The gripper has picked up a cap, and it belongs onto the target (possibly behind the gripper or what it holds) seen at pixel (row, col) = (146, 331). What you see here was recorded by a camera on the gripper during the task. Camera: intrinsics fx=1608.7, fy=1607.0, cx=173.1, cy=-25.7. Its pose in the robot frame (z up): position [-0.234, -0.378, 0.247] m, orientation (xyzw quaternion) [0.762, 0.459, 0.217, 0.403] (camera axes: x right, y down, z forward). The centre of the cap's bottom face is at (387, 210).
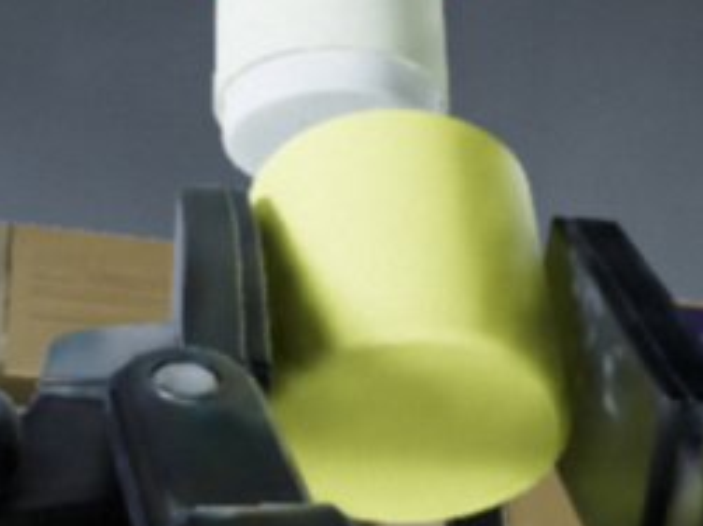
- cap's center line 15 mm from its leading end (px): (398, 319)
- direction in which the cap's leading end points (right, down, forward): [0.03, -0.62, 0.78]
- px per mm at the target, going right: 8.8
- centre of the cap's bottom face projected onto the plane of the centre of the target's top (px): (384, 128)
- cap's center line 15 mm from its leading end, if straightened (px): (393, 341)

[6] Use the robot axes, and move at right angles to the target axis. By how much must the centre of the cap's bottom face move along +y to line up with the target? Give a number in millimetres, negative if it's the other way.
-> -7

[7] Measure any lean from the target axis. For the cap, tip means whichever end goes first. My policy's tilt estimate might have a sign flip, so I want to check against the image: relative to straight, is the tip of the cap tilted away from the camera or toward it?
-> The tip is tilted away from the camera.

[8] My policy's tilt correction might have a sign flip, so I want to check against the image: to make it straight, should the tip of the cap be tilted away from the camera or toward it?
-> The tip should be tilted toward the camera.

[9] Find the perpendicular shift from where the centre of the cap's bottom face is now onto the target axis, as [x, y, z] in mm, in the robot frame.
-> [1.2, -6.9, 0.0]

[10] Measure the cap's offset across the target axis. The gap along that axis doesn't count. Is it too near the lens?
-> Yes

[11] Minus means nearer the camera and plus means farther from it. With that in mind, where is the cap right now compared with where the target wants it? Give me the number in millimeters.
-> -4 mm

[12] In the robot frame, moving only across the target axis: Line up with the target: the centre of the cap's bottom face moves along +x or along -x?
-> +x

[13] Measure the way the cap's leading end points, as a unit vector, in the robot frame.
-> [0.23, -0.14, -0.96]
